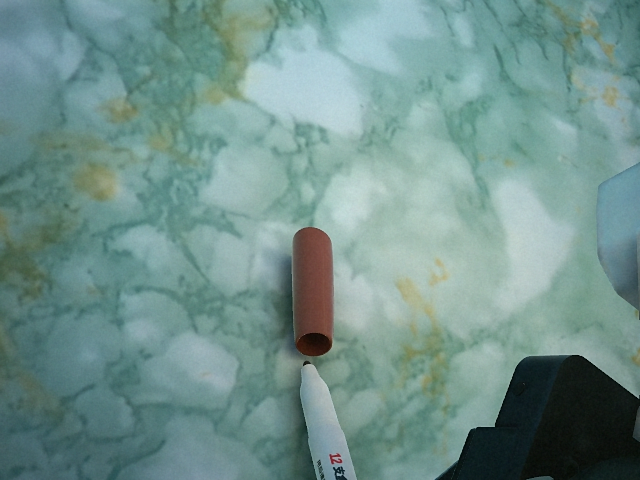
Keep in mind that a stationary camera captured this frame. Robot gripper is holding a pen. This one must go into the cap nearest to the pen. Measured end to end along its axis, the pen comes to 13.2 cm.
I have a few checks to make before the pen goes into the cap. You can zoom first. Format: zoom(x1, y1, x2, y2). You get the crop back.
zoom(230, 290, 390, 450)
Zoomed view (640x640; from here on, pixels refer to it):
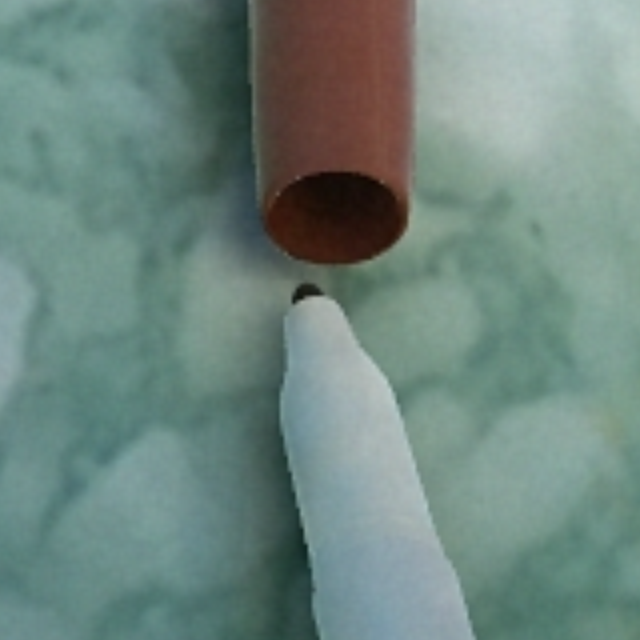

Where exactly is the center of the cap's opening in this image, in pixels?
(335, 217)

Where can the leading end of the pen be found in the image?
(305, 286)

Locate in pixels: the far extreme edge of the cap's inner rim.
(335, 262)

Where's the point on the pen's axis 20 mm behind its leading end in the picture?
(352, 470)

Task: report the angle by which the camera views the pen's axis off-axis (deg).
41

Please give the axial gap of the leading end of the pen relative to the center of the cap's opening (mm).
2.5

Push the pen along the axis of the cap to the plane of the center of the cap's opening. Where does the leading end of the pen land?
(304, 260)

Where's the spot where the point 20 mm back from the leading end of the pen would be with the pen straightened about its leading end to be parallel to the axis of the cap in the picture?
(307, 500)

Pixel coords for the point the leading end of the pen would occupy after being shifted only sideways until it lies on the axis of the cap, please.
(335, 243)

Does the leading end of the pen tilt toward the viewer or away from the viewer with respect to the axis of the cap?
Away

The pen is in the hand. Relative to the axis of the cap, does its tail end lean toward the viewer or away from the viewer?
Toward

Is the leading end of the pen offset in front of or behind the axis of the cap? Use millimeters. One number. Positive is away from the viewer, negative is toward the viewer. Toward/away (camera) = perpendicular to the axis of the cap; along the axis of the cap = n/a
4.4

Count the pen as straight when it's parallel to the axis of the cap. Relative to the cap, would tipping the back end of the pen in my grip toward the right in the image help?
No
